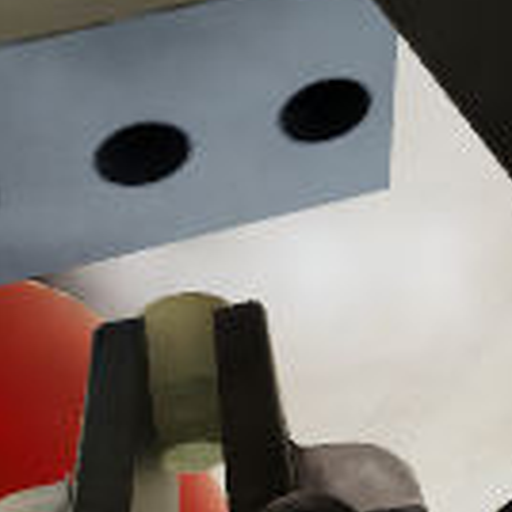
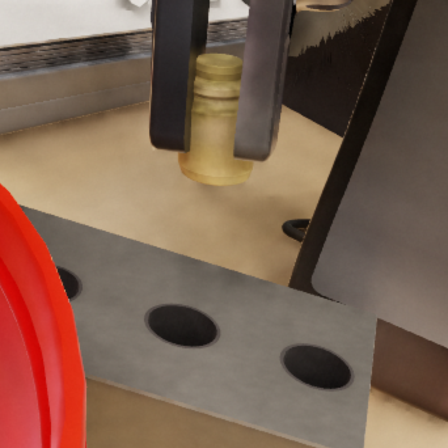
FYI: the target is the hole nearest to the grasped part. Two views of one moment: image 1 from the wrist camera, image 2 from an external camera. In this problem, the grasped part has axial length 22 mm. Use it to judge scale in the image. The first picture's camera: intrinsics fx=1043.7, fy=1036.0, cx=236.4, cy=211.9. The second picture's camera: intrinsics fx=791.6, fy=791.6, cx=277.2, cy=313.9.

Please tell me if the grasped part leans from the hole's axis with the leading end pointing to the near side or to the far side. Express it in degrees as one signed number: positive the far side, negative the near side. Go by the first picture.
+3

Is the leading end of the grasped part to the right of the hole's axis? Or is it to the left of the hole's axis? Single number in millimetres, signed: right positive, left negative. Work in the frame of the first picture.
-0.6

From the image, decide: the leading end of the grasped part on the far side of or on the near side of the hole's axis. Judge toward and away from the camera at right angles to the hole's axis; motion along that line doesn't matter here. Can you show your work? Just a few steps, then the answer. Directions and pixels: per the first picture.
The first picture: leading end at x=186, y=316, hole at x=142, y=155
The second picture: leading end at x=215, y=173, hole at x=182, y=325
Let g be the gap along the axis, d the offset away from the first picture's camera, and s the offset to the right in the first picture
s ≈ -0.6 mm
In the first picture it looks 22.7 mm out along the axis: 0.7 g + 0.71 d = 22.7
In the second picture it looks 30.1 mm out along the axis: 0.79 g - 0.62 d - 0.04 s = 30.1
Solving: g = 35.6 mm, d = -3.1 mm
Answer: near side

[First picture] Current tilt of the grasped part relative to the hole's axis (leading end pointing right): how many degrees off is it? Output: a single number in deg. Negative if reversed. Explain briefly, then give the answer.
Leading end at x=186, y=316
20 mm back along its center line: x=194, y=445
If it were straight, that would be at x=223, y=442
The difference has a component of 28.4 px left
At about 8.22 px/mm, that's 28.4 / 8.22 = 3.5 mm
Its back end leans asin(3.5 / 20) = 10° that way, so its leading end points right
Answer: +10
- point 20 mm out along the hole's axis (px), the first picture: x=170, y=246
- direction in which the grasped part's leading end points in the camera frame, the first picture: [-0.08, -0.72, 0.69]
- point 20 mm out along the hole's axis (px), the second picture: x=200, y=249
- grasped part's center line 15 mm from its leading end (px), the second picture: x=218, y=97
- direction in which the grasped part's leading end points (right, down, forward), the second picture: [-0.08, 0.83, 0.54]
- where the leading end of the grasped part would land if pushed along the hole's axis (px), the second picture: x=182, y=315
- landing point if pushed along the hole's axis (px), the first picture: x=134, y=141
